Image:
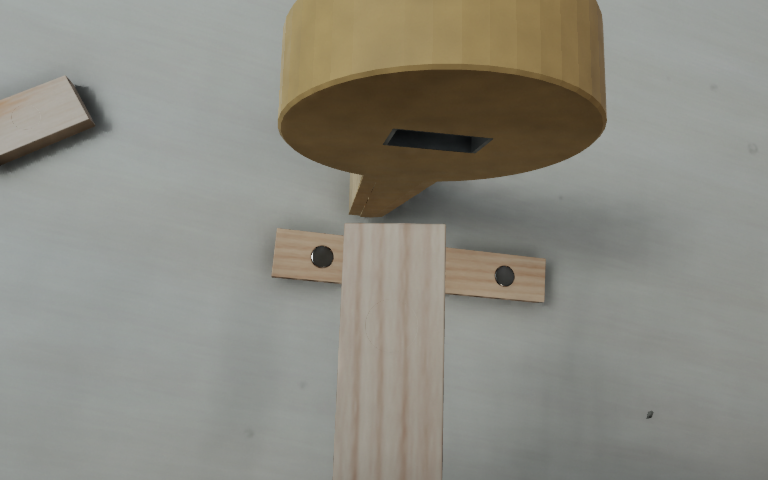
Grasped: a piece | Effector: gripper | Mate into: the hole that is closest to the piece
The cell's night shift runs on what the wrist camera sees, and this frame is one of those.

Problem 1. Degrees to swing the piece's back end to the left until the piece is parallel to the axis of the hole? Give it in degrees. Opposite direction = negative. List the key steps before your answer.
Leading end at [396, 226]
30 mm back along its center line: [390, 401]
If it were straight, that would be at [392, 401]
The difference has a component of 2.2 px to the left
At about 5.92 px/mm, that's 2.2 / 5.92 = 0.4 mm
Its back end leans asin(0.4 / 30) = 1° that way, so its leading end points to the right
Answer: -1

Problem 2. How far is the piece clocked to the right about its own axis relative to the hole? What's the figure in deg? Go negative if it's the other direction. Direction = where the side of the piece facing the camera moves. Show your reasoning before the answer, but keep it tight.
Across its leading end, its midline runs from [347, 225] to [446, 227]
Matched to the hole, that would run from [347, 222] to [443, 230]
So it's rolled about 18° to the left
Answer: -18

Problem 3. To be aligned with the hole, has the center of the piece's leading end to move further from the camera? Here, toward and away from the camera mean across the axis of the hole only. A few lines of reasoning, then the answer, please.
Leading end at [396, 226], hole at [436, 141]
Gap along the axis ≈ 22.2 mm
Pushed straight in, it lands at [399, 107]
Its miss has a component of 33.7 px nearer to the camera
Scale that way ≈ 1.81 px/mm
Offset = 33.7 / 1.81 = 18.6 mm
Answer: yes

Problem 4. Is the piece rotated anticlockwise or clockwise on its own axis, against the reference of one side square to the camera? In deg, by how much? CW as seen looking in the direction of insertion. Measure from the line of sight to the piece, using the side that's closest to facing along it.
anticlockwise, 5°
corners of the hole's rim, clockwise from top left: [397, 129], [488, 138], [472, 152], [387, 144]
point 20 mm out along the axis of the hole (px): [435, 232]
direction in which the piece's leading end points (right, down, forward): [0.04, -0.99, 0.16]
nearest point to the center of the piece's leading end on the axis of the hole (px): [435, 242]
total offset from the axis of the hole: 20.1 mm
